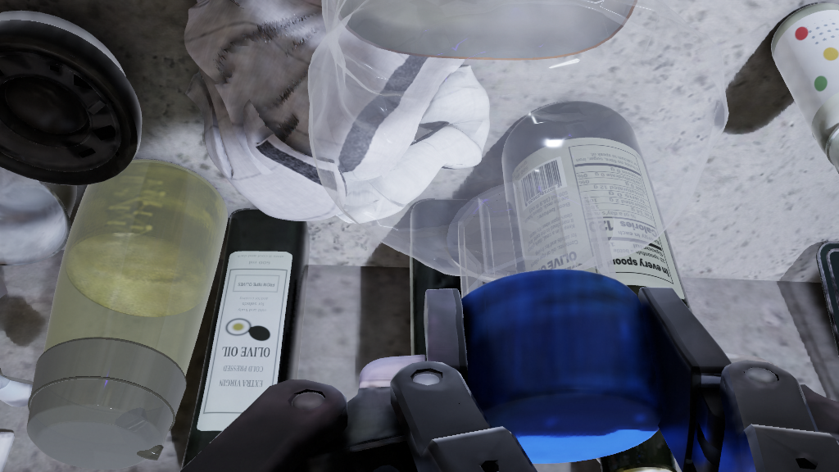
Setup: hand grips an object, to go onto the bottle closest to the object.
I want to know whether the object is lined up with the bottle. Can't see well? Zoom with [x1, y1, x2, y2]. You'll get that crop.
[410, 162, 720, 472]
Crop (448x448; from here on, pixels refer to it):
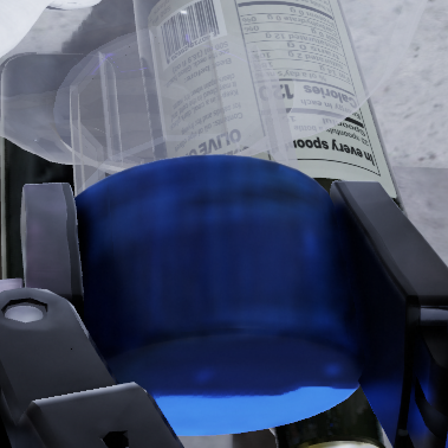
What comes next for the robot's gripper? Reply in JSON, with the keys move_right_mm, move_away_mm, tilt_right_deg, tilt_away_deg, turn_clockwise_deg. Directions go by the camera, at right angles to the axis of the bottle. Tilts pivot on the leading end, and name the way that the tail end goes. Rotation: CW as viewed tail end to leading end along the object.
{"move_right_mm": -0.5, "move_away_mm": 5.4, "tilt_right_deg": 2, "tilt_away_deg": -7, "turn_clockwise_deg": 0}
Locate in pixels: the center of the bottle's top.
(187, 204)
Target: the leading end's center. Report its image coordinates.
(192, 223)
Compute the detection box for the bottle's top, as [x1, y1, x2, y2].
[75, 133, 299, 265]
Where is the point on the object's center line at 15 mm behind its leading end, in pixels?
(203, 315)
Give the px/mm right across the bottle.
6.3
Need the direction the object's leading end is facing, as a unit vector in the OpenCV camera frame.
[-0.01, -0.83, 0.56]
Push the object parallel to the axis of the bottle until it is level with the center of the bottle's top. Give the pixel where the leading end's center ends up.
(187, 184)
